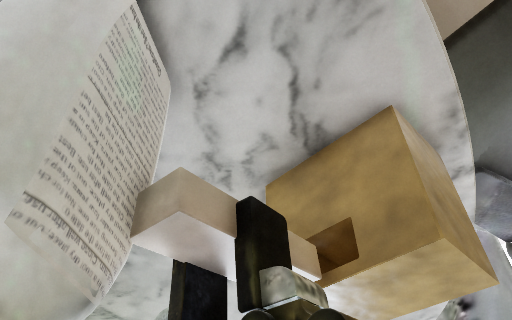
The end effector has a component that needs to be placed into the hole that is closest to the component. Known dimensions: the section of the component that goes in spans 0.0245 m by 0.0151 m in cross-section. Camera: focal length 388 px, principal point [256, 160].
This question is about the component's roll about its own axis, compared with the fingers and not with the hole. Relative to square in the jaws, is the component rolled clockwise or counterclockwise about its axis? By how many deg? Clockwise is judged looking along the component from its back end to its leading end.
Counterclockwise, 1°
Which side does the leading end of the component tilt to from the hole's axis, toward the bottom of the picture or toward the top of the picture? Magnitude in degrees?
Up, 1°
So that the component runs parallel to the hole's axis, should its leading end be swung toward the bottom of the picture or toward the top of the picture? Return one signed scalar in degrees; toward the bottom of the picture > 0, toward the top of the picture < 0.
+1
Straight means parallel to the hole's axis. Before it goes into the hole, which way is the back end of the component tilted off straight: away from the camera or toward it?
The back end is tilted 10° toward the camera.
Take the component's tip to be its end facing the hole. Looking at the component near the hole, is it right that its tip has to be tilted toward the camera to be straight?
Yes
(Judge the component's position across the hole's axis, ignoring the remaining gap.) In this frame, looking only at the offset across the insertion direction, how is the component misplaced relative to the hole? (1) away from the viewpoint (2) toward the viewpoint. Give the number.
1
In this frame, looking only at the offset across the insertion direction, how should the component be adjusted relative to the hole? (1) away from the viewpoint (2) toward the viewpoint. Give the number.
2
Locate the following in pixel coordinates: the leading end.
[295, 271]
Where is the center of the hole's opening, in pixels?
[326, 249]
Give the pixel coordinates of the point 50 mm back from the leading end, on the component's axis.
[213, 232]
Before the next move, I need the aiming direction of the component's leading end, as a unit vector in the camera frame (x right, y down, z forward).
[0.62, 0.45, 0.64]
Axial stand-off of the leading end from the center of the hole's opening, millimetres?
8 mm
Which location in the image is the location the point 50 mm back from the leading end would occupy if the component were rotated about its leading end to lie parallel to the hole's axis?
[203, 223]
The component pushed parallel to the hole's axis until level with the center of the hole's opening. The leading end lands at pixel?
[306, 277]
